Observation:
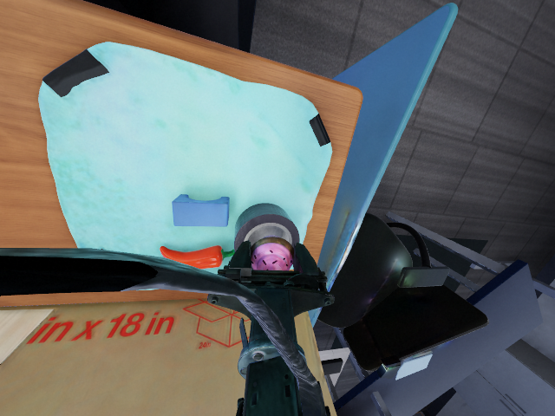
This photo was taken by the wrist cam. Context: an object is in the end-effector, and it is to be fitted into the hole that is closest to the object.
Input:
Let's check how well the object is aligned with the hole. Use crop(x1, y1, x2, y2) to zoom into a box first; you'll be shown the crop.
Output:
crop(210, 190, 310, 290)
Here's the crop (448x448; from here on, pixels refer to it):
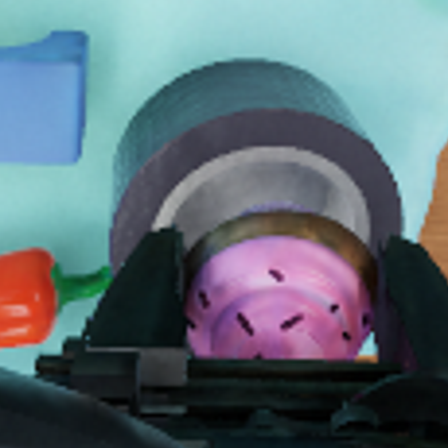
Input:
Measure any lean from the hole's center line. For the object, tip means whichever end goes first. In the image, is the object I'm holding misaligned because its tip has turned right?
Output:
Yes
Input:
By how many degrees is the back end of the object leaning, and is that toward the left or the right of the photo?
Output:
9.1°, toward the left.
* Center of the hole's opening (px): [262, 245]
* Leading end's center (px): [277, 246]
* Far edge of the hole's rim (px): [284, 318]
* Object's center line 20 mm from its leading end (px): [278, 291]
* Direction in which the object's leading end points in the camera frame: [-0.04, -0.37, 0.93]
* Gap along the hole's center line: 3 mm
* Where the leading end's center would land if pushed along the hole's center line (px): [275, 241]
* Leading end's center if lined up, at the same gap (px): [263, 250]
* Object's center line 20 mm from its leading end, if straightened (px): [290, 289]
